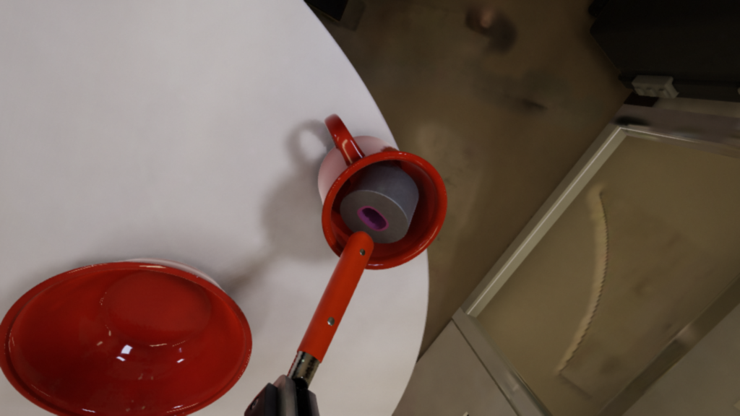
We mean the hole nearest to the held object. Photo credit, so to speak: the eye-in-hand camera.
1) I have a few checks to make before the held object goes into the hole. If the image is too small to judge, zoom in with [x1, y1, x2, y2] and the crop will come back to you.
[260, 180, 400, 320]
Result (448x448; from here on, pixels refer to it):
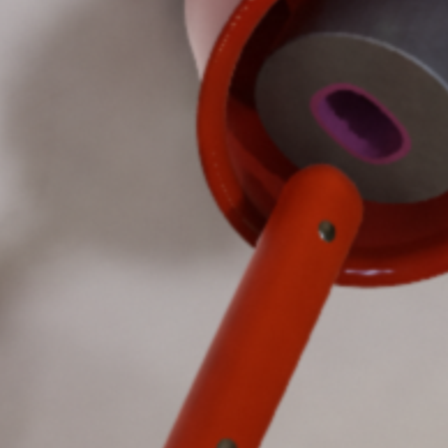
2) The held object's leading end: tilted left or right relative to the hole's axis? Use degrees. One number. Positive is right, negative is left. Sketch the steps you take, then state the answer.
Leading end at (336, 175)
50 mm back along its center line: (246, 369)
If it were straight, that would be at (245, 367)
The difference has a component of 2.0 px right
At about 5.38 px/mm, that's 2.0 / 5.38 = 0.4 mm
Its back end leans asin(0.4 / 50) = 0° that way
Final answer: 0
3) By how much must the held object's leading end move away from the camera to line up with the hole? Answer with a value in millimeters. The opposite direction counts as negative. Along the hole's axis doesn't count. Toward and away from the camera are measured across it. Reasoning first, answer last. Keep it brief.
Leading end at (336, 175), hole at (360, 125)
Gap along the axis ≈ 14.6 mm
Pushed straight in, it lands at (357, 129)
Its miss has a component of 5.4 px away from the camera
Scale that way ≈ 2.88 px/mm
Offset = 5.4 / 2.88 = 1.9 mm
Final answer: -1.9
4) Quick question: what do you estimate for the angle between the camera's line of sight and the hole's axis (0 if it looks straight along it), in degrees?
49
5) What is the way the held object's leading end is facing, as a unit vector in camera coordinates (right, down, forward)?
[0.32, -0.67, 0.67]
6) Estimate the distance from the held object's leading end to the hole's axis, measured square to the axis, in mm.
1.9
